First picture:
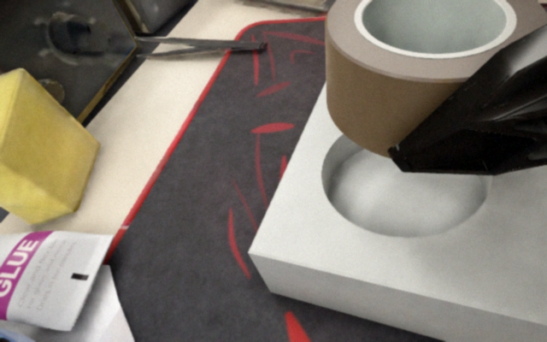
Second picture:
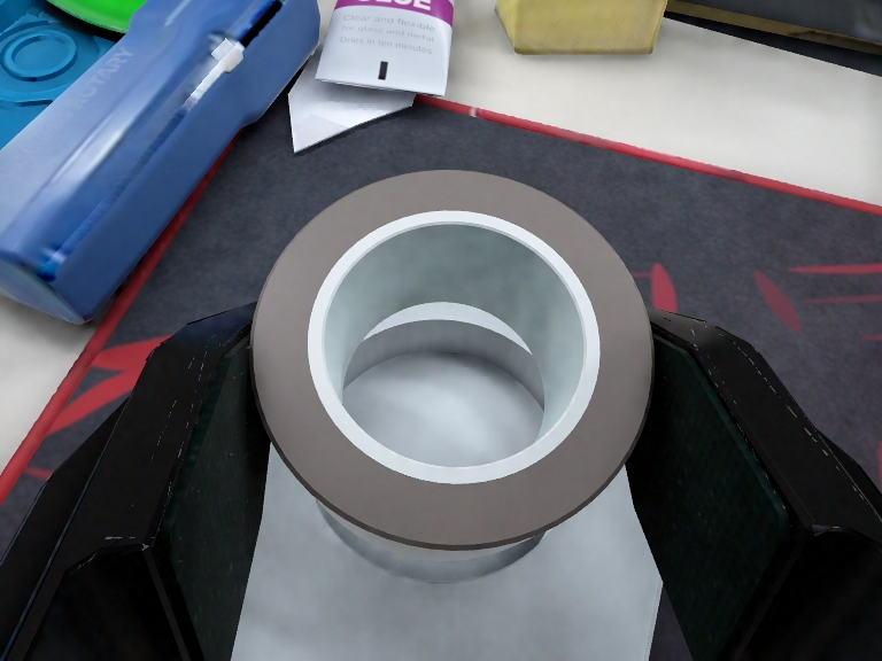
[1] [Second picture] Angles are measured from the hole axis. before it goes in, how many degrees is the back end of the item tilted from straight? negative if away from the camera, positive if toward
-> +7°
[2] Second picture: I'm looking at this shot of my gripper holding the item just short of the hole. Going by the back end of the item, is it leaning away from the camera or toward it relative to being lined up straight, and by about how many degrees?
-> Toward the camera, 7°
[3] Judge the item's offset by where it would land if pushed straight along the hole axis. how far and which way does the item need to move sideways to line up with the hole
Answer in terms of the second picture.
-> 0.7 mm right
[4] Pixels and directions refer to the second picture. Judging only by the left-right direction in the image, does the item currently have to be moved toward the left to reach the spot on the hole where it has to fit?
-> No
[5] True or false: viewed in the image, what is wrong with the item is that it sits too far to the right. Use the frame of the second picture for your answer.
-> False
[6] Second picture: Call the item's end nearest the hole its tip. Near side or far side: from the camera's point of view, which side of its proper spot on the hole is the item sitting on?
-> Near side
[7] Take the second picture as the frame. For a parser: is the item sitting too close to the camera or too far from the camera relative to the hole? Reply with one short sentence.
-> It is too close to the camera.
